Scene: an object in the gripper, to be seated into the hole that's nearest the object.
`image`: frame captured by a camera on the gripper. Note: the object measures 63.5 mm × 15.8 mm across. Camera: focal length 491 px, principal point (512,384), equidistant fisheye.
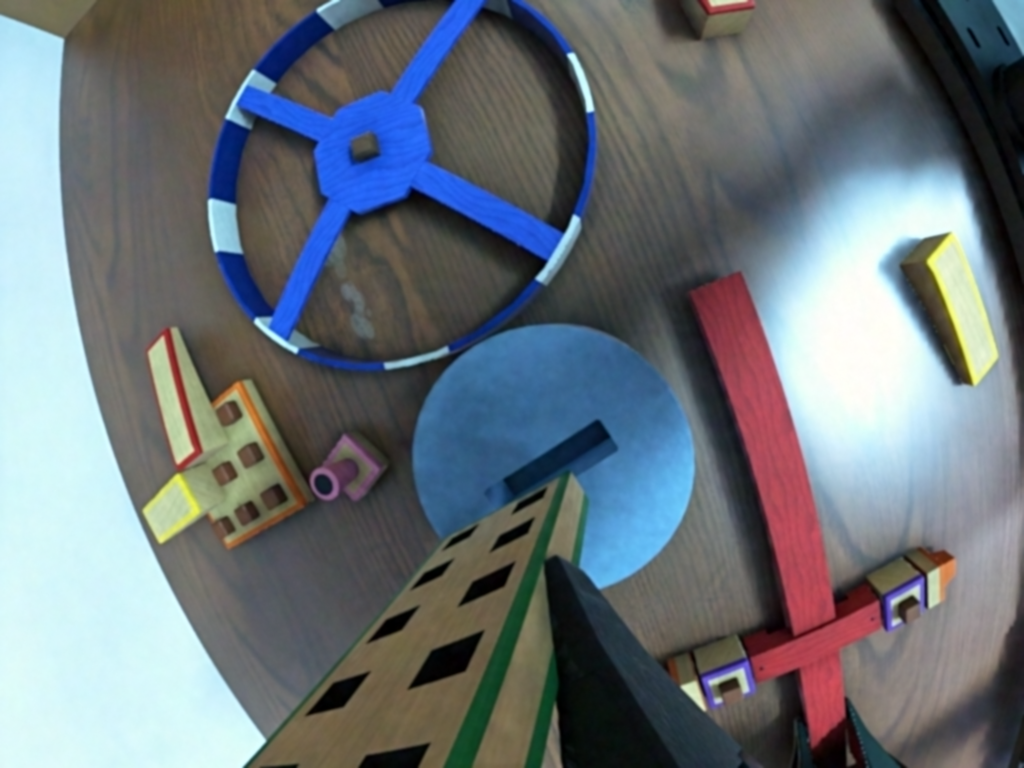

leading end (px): (513,521)
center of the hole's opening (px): (549,471)
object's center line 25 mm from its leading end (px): (500,546)
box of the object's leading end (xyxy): [442, 468, 590, 567]
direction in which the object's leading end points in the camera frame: [0.20, -0.10, 0.98]
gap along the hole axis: 32 mm
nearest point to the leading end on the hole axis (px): (541,495)
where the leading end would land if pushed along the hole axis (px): (524,494)

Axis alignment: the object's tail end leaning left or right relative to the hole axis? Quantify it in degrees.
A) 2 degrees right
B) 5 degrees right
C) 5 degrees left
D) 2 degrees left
D

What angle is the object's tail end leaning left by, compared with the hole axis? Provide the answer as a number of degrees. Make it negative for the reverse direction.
2

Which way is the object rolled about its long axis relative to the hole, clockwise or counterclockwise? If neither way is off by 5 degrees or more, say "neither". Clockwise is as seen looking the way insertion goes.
neither

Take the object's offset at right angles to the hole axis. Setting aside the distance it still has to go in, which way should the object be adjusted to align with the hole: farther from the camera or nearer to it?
Nearer

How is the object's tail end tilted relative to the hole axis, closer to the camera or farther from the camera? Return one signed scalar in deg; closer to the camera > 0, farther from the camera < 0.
1
